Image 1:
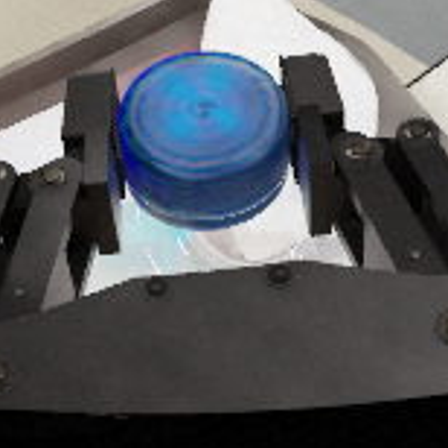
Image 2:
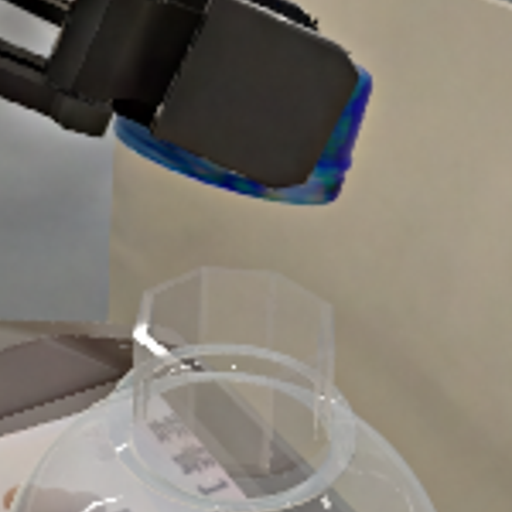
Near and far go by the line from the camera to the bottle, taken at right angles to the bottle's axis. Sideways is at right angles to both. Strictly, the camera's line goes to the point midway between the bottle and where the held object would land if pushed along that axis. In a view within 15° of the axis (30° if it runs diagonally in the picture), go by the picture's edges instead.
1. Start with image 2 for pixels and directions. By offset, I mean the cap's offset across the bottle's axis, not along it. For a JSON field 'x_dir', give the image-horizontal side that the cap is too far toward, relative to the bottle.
left
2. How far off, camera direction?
17 mm too far from the camera.
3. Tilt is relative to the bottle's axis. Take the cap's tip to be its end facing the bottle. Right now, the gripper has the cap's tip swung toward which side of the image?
Left
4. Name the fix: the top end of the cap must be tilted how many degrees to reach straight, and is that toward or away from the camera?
14 degrees toward the camera
